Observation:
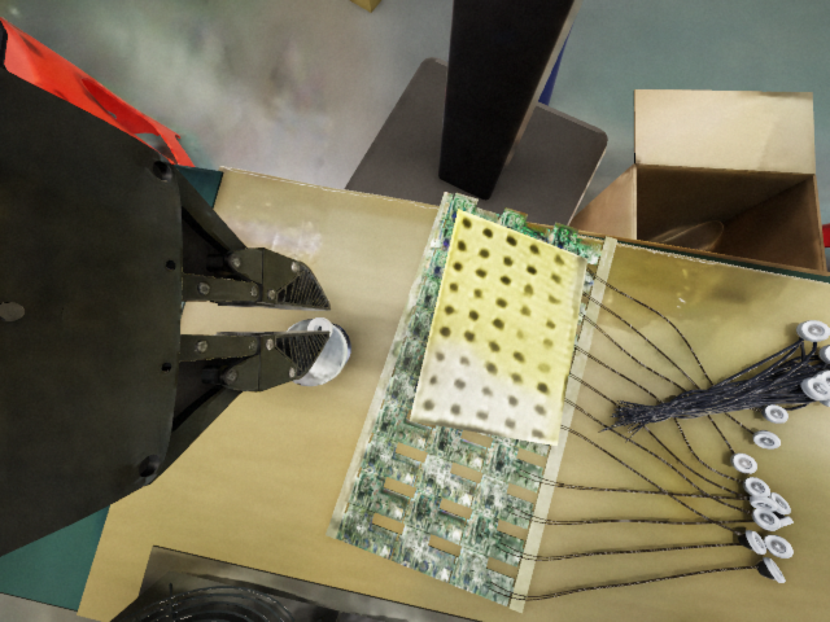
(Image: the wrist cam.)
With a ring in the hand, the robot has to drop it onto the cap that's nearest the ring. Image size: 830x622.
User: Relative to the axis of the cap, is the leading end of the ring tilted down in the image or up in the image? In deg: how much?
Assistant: Hard to tell from this view: somewhere between 12° up and 23° down. I'd look again from closer, or from another side.
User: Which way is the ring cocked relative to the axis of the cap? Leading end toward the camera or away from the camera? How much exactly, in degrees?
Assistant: Hard to tell from this view: probably between 37° toward and 2° toward. I'd look again from closer, or from another side.
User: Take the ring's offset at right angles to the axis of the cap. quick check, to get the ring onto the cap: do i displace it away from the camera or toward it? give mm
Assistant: away from the camera, 7.1 mm
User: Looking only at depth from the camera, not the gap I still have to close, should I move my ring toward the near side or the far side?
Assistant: Toward the far side.
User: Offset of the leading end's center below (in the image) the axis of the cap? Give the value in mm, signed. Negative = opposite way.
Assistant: -15.7
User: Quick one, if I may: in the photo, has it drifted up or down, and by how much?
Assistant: Up, 15.7 mm
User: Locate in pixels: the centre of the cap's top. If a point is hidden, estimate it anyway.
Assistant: [310, 352]
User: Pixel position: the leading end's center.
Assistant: [321, 329]
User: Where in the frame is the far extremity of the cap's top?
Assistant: [277, 347]
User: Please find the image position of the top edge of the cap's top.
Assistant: [316, 318]
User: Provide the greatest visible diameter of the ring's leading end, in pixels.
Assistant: 24 px
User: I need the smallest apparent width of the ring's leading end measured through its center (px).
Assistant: 21 px
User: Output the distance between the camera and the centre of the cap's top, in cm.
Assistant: 21.6 cm
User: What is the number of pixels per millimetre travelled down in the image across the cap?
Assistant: 1.5
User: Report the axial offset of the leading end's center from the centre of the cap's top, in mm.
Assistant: 5.9 mm
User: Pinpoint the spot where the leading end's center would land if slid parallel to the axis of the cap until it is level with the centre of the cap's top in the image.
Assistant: [324, 330]
